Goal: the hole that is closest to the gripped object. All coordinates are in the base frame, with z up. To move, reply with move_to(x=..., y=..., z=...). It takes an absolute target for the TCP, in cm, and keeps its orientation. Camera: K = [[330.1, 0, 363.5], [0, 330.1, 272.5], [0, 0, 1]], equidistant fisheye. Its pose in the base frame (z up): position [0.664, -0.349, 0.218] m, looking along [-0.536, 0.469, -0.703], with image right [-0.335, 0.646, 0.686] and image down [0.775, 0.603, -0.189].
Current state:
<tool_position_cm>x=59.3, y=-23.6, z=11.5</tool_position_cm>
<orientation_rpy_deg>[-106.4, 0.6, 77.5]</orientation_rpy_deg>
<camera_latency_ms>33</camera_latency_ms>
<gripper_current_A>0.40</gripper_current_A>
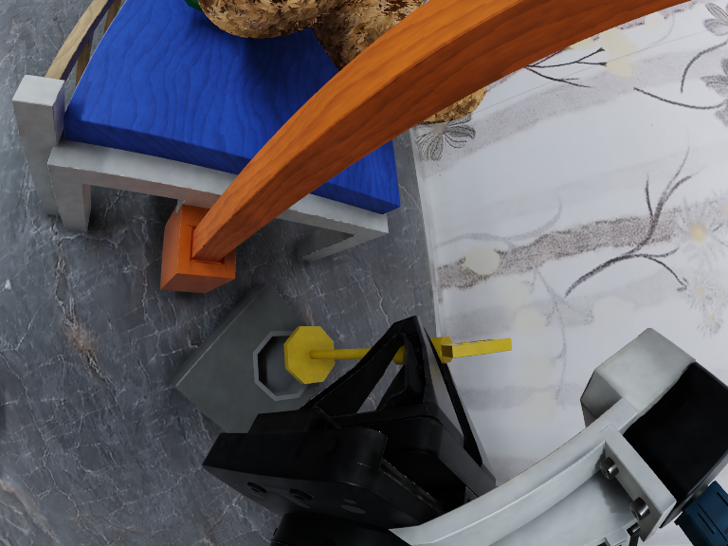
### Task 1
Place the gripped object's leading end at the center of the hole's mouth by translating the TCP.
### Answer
move_to(x=60.7, y=-24.6, z=11.0)
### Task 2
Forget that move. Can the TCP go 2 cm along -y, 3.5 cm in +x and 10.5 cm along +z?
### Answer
move_to(x=62.8, y=-25.6, z=22.0)
